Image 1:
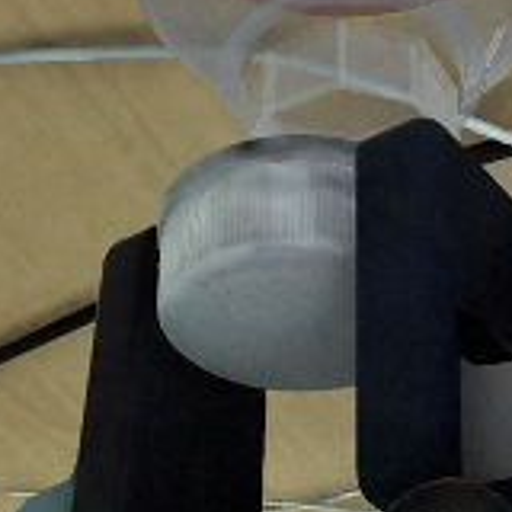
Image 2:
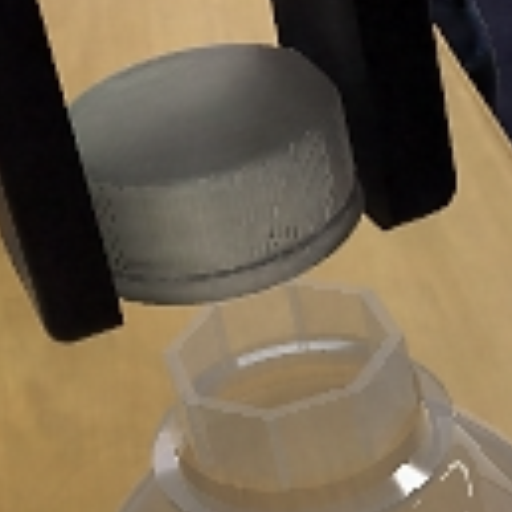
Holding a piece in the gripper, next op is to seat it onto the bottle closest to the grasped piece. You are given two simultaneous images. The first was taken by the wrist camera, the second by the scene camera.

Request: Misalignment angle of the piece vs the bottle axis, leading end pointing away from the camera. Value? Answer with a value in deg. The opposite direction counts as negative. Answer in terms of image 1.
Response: -1
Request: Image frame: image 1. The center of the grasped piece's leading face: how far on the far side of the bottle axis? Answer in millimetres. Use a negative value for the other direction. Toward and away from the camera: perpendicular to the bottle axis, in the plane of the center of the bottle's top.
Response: -3.2
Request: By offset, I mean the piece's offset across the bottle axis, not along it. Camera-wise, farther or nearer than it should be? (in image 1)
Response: Nearer
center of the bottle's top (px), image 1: (349, 153)
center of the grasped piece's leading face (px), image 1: (299, 225)
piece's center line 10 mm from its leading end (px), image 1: (298, 306)
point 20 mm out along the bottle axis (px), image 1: (348, 304)
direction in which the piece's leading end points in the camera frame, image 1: [0.07, -0.82, 0.56]
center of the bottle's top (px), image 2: (280, 343)
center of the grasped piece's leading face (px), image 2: (214, 219)
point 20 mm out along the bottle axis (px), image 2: (242, 166)
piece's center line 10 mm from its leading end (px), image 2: (193, 129)
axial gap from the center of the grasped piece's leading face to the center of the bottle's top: 12.5 mm
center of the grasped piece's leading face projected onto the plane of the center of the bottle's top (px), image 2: (238, 324)
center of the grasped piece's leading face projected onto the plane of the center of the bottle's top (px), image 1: (302, 133)
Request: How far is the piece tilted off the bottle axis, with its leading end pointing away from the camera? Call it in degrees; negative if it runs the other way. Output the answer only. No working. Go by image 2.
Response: 1
